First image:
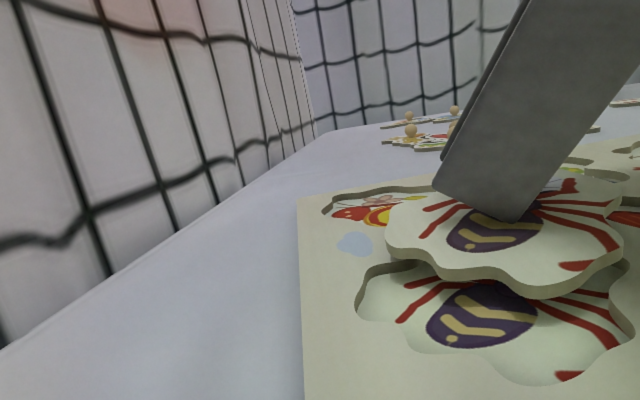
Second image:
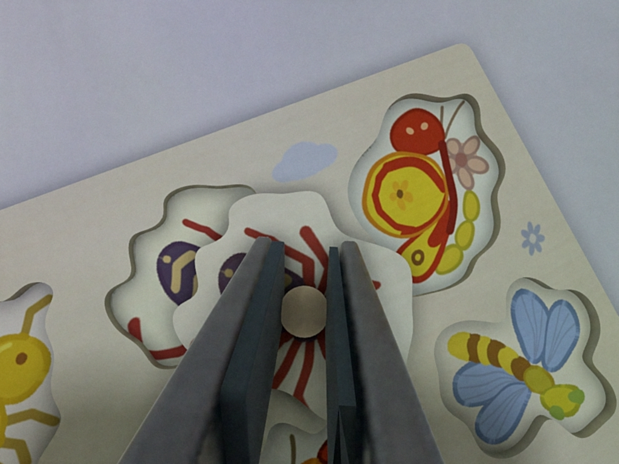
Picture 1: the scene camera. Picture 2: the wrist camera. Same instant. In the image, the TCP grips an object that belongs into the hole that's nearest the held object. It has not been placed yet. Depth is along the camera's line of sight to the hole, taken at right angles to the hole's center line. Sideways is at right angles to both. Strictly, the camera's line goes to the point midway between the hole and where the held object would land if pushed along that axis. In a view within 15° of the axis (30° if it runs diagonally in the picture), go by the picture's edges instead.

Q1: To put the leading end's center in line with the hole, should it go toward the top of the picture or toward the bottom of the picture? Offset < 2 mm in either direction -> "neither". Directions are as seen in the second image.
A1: Up
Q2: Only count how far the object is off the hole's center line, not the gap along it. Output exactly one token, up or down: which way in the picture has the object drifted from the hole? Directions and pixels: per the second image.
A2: down
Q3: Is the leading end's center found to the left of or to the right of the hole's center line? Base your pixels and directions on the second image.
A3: Right
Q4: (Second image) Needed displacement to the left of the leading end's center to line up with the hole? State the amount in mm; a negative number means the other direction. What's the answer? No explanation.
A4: 20.0
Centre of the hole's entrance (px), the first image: (489, 280)
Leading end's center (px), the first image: (502, 221)
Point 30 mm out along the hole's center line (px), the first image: (482, 158)
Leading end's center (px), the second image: (295, 303)
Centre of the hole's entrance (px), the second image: (227, 286)
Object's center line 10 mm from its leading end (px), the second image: (294, 307)
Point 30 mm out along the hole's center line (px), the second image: (209, 291)
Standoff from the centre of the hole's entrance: 7.6 mm
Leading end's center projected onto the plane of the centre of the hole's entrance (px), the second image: (293, 301)
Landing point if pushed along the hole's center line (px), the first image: (503, 246)
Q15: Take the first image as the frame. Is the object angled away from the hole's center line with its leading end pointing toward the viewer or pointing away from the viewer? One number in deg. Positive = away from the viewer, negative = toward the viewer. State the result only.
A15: 8
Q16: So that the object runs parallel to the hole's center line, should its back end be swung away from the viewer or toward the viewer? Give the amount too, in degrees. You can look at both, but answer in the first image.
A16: 8° away
